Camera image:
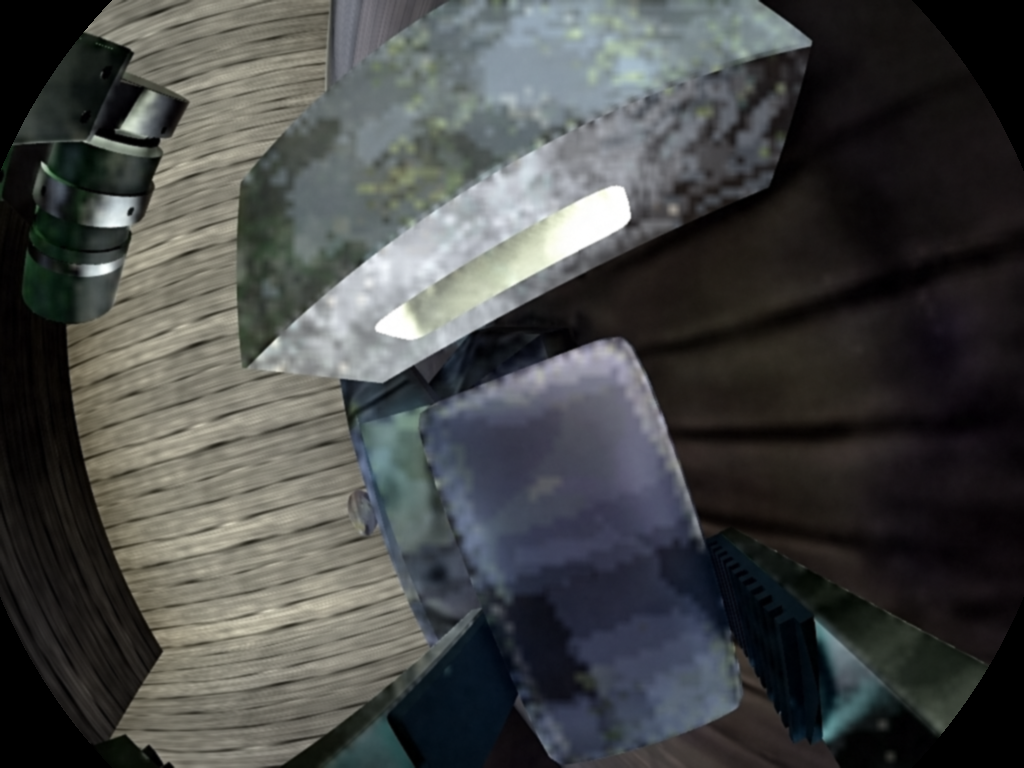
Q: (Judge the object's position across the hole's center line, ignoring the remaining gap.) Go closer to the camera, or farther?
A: Closer.
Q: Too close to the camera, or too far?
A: Too far.
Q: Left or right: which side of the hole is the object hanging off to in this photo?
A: left
